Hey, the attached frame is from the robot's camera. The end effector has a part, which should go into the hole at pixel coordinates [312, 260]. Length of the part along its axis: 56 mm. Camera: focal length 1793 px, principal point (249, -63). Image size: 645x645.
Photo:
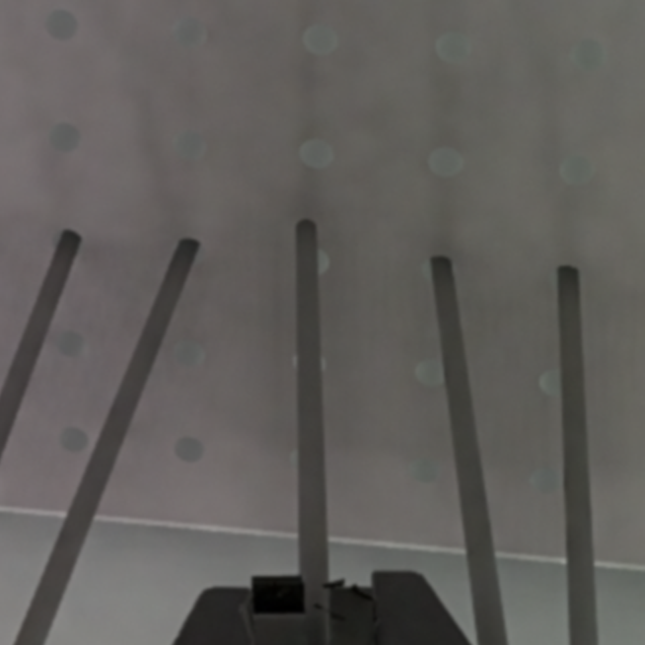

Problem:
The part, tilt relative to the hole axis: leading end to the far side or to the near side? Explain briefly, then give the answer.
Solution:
Leading end at (306, 225)
30 mm back along its center line: (311, 451)
If it were straight, that would be at (254, 481)
The difference has a component of 37.8 px to the near side
At about 12.79 px/mm, that's 37.8 / 12.79 = 3.0 mm
Its tail end leans asin(3.0 / 30) = 6° that way, so its leading end points to the far side
Answer: Far side
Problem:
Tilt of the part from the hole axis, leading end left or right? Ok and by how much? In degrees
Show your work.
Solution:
Leading end at (306, 225)
30 mm back along its center line: (311, 451)
If it were straight, that would be at (254, 481)
The difference has a component of 49.9 px right
At about 16.09 px/mm, that's 49.9 / 16.09 = 3.1 mm
Its tail end leans asin(3.1 / 30) = 6° that way, so its leading end points left
Answer: Left, 6°
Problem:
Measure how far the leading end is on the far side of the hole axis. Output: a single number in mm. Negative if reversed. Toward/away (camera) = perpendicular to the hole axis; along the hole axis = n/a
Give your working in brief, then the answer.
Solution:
Leading end at (306, 225), hole at (312, 260)
Gap along the axis ≈ 0.8 mm
Pushed straight in, it lands at (307, 219)
Its miss has a component of 39.4 px to the near side
Scale that way ≈ 10.78 px/mm
Offset = 39.4 / 10.78 = 3.7 mm
Answer: -3.7
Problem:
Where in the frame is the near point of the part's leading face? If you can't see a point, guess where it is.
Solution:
(307, 215)
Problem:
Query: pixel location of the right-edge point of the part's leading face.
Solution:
(316, 226)
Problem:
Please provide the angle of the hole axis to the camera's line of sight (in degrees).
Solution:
34°
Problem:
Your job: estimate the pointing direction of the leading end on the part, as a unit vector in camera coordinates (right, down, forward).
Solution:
[0.02, -0.32, 0.95]
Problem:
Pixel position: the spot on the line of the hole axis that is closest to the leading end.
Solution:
(311, 266)
